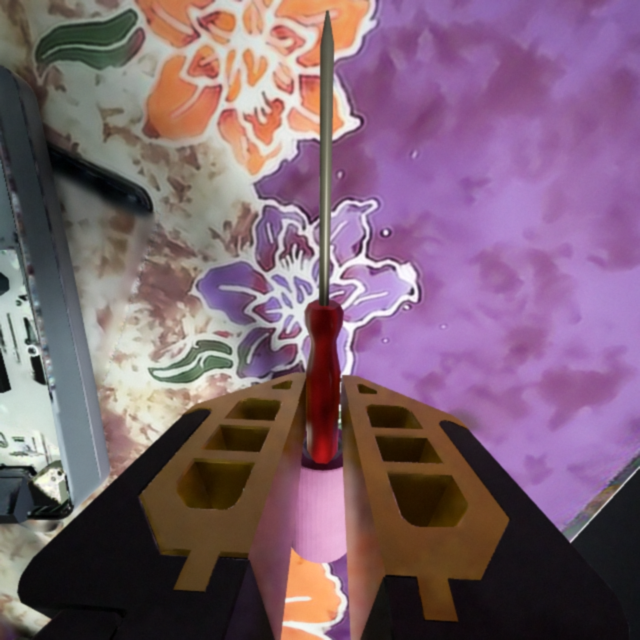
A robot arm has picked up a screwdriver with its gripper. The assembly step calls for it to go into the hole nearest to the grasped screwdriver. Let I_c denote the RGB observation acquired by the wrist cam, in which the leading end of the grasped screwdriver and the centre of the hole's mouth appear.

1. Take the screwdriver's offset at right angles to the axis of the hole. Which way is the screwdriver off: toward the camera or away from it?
Toward the camera, 9.5 mm.
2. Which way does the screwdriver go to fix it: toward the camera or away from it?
Away from the camera, 9.5 mm.
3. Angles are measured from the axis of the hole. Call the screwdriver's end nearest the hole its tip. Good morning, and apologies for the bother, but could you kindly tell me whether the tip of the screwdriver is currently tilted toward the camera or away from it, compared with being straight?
Away
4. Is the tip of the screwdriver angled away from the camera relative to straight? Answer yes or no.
yes
